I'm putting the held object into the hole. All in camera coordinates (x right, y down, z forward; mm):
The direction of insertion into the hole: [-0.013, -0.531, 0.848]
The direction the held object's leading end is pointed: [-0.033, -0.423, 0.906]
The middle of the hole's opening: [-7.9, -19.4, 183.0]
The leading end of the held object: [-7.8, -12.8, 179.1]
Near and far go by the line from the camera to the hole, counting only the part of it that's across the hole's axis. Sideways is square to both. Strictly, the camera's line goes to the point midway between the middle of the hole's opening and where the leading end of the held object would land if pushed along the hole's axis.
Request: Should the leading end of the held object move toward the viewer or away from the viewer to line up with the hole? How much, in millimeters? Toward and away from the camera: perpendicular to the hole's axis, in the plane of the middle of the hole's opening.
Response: 4 mm toward

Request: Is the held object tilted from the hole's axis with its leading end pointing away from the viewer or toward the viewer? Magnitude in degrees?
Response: 7 deg away

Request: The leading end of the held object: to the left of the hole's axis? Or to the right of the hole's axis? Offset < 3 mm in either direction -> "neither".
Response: neither

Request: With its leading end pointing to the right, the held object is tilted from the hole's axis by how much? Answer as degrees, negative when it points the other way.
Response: -1
